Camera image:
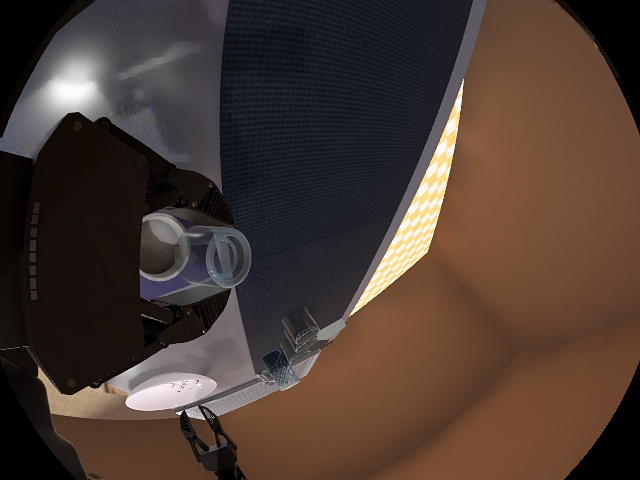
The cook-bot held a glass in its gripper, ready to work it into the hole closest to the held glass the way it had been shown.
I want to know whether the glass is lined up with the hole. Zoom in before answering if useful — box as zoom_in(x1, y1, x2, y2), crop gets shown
zoom_in(80, 120, 290, 330)
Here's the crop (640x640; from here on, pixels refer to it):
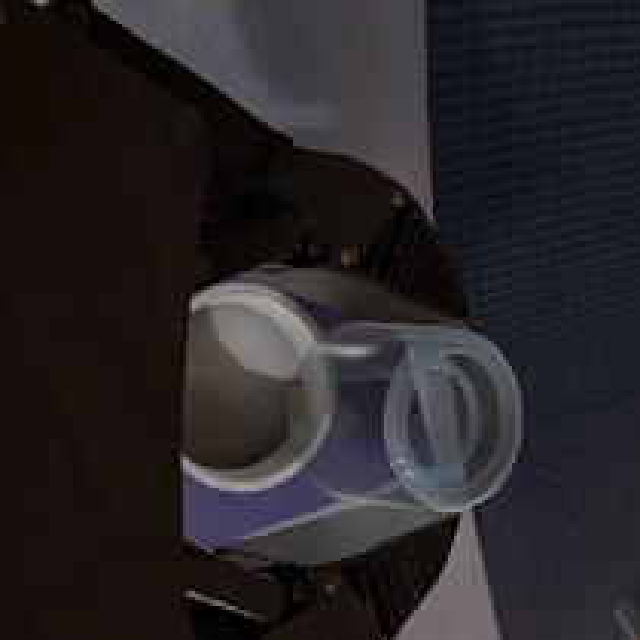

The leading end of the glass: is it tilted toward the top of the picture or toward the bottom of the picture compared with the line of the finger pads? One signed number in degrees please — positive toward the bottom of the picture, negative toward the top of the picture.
0.1

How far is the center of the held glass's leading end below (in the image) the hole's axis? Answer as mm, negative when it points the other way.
3.0

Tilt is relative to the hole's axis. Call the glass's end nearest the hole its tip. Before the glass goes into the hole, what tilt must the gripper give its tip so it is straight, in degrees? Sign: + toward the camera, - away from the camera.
-13.2°

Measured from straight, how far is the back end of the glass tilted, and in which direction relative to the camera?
13.2°, away from the camera

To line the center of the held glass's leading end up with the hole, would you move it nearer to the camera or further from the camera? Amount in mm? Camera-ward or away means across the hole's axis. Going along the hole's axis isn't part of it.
nearer, 33.6 mm

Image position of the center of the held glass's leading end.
(363, 412)

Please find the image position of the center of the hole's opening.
(243, 387)

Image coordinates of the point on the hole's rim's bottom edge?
(237, 481)

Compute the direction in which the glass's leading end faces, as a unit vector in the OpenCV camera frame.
[-0.89, -0.01, 0.45]

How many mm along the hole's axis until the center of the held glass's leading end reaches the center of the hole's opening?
Hard to tell from nearly end-on: about 2 to 24 mm. A side view would help.

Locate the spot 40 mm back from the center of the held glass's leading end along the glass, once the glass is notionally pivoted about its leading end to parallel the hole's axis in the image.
(422, 419)

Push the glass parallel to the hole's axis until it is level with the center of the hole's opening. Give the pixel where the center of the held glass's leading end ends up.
(351, 410)
